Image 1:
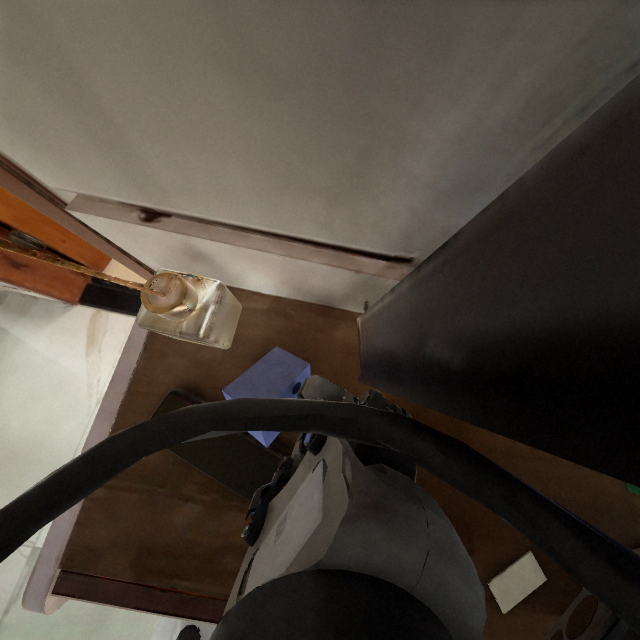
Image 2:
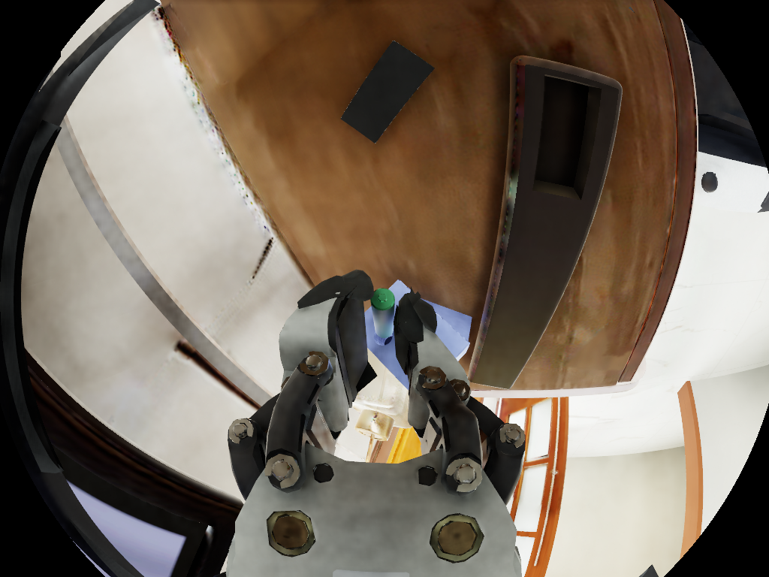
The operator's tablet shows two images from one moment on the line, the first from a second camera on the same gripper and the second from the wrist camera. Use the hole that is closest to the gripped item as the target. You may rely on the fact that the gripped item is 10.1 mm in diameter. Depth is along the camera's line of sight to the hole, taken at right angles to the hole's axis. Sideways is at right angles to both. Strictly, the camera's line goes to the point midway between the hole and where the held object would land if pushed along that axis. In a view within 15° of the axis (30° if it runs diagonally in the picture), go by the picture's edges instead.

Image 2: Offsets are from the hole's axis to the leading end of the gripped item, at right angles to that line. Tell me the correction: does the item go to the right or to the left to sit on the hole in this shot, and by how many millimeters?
To the left, 1.4 millimeters
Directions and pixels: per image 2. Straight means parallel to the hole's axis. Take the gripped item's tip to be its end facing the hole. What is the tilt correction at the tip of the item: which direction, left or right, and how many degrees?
Right, 12°
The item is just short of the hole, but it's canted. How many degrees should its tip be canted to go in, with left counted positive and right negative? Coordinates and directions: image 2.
-12°
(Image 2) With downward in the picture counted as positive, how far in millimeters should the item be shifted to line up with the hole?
+3.0 mm
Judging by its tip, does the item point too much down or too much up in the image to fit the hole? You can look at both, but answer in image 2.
down
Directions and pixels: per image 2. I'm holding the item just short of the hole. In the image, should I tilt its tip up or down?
Up
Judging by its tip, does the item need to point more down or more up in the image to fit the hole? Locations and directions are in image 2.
up
